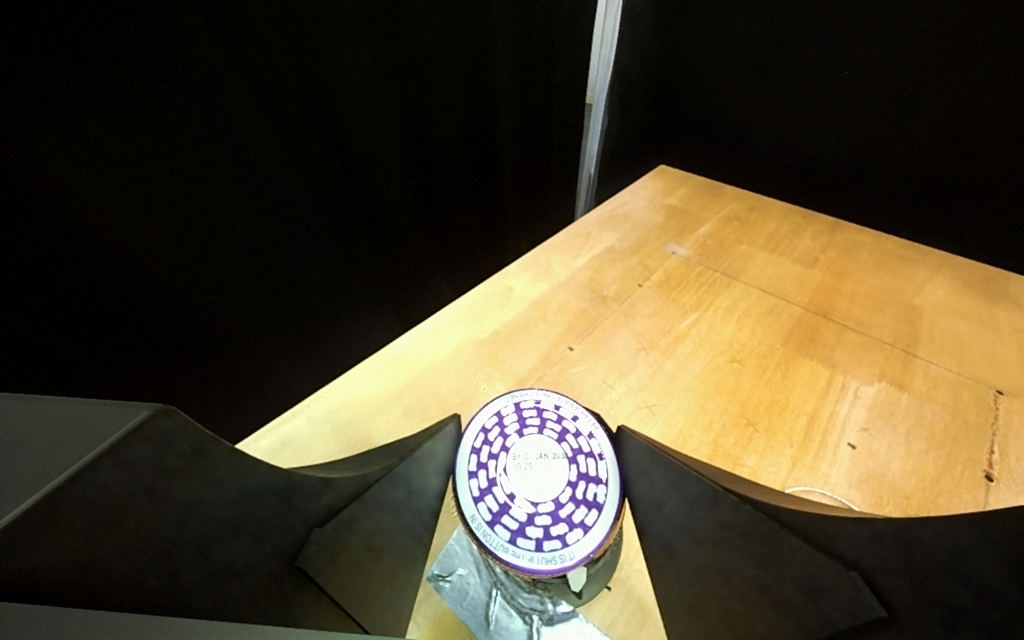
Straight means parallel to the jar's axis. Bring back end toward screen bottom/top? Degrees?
Toward screen top, 2°
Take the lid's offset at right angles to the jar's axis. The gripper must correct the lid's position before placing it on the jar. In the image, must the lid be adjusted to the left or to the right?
To the right
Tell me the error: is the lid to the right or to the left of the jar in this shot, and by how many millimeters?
To the left, 10.1 millimeters
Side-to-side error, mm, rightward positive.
-10.1 mm
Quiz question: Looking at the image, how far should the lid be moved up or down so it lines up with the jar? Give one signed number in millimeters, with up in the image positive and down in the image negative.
+5.2 mm
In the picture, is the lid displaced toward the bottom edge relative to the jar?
Yes
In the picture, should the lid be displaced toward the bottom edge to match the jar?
No
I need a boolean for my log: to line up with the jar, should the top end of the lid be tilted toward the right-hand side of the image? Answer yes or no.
no
